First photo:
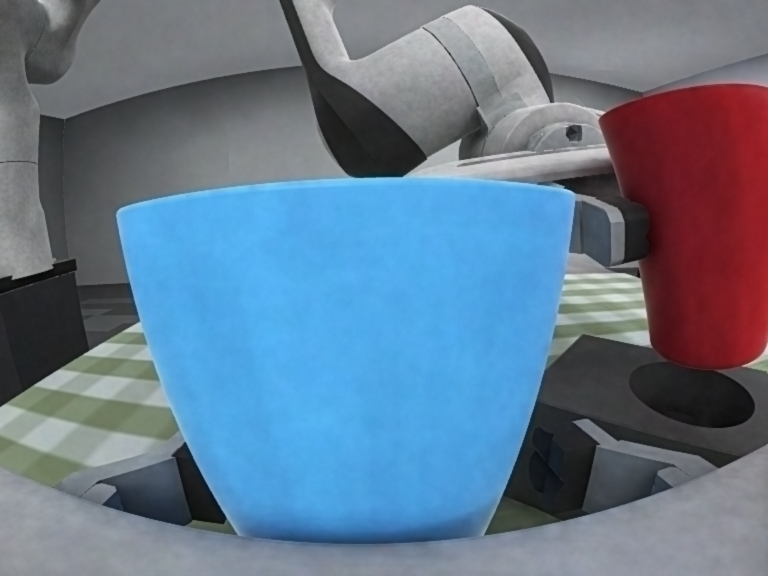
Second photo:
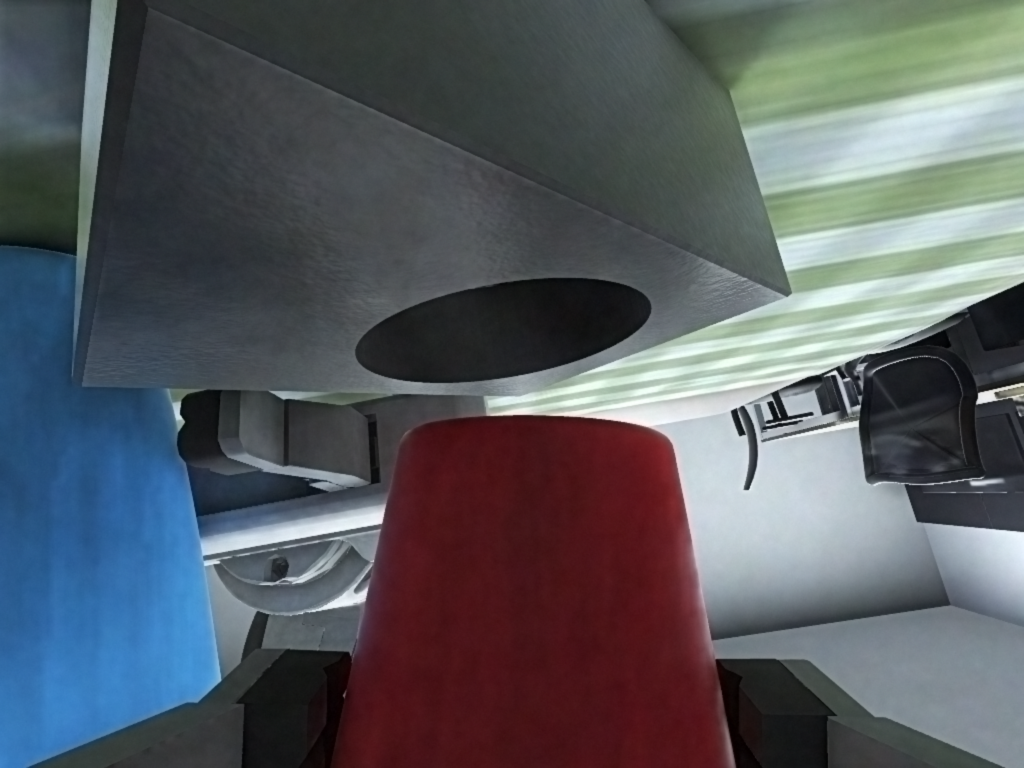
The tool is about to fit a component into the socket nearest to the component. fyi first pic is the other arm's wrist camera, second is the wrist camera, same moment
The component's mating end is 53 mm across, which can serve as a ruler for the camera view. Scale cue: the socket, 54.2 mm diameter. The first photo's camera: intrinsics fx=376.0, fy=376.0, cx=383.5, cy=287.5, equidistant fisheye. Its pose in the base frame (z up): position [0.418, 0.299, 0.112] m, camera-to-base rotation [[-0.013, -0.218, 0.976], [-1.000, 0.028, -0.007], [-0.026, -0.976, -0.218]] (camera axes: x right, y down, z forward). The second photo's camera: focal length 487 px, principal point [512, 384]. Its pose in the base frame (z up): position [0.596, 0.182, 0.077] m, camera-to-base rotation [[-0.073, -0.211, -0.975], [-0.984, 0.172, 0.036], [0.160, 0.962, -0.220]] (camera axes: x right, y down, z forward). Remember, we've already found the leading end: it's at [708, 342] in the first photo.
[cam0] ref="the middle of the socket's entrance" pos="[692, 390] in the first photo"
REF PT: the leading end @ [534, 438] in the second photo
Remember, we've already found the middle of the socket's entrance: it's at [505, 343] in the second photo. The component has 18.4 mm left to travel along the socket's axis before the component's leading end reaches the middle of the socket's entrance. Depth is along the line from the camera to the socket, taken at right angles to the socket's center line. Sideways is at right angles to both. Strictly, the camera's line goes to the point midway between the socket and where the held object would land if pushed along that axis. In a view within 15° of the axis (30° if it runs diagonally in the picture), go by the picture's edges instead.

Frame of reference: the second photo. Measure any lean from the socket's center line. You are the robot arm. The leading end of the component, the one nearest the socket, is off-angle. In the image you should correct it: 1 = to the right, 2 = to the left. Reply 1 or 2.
2
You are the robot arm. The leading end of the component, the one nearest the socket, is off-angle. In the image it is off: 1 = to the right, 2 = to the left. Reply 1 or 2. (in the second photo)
1
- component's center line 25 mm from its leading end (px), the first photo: [710, 274]
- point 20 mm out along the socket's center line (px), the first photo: [705, 339]
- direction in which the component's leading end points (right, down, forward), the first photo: [0.21, 0.96, 0.17]
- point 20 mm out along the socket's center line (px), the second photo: [523, 448]
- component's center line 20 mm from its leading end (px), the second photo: [533, 555]
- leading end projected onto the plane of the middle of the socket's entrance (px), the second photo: [518, 341]
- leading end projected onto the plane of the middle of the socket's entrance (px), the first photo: [697, 389]
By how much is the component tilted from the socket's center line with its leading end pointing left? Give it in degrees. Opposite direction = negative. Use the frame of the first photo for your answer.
-9
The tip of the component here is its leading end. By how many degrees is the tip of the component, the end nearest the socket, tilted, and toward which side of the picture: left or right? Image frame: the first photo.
9° to the right
